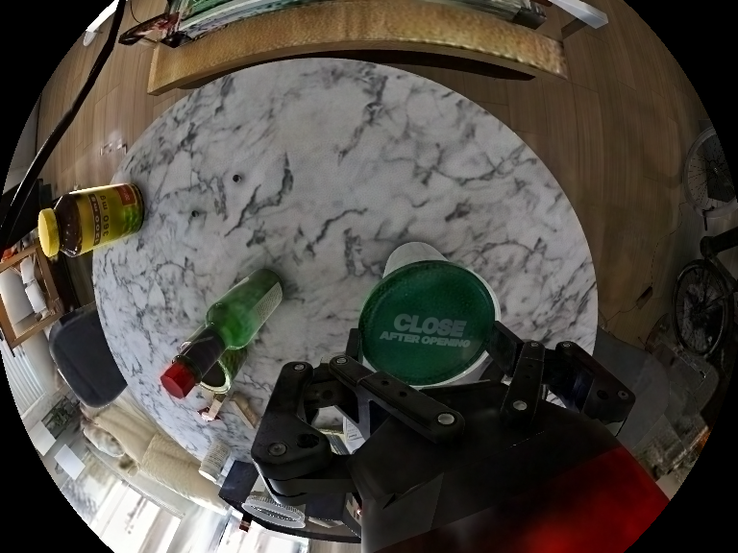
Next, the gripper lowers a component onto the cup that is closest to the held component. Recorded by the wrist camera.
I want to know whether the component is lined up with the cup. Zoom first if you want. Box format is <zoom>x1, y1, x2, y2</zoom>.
<zoom>250, 130, 570, 450</zoom>
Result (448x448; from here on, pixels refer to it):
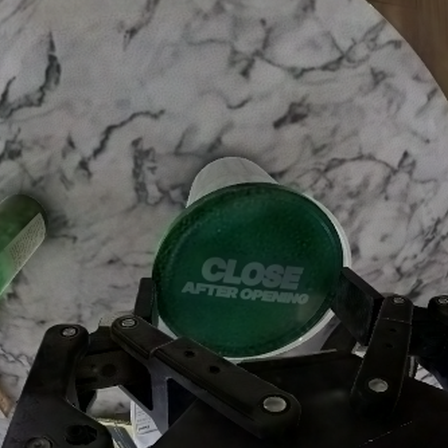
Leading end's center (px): [249, 276]
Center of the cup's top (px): [255, 287]
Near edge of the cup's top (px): [229, 192]
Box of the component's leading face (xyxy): [152, 182, 337, 349]
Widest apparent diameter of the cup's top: 205 px
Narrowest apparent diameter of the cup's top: 168 px
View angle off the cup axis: 35.2 degrees
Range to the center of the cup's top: 17.1 cm
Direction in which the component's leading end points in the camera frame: [0.01, -0.32, 0.95]
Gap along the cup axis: 3.4 mm
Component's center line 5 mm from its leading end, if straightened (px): [250, 282]
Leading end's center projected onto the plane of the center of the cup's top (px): [248, 272]

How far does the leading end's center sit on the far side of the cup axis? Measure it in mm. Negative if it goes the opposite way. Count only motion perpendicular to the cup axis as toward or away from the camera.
-9.3

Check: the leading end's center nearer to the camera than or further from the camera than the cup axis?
Nearer

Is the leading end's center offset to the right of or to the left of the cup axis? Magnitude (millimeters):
Left, 1.6 mm

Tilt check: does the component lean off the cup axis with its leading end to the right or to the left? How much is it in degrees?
Left, 3.6 degrees

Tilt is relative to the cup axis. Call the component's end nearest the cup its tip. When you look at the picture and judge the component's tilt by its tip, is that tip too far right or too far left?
The tip is too far left.
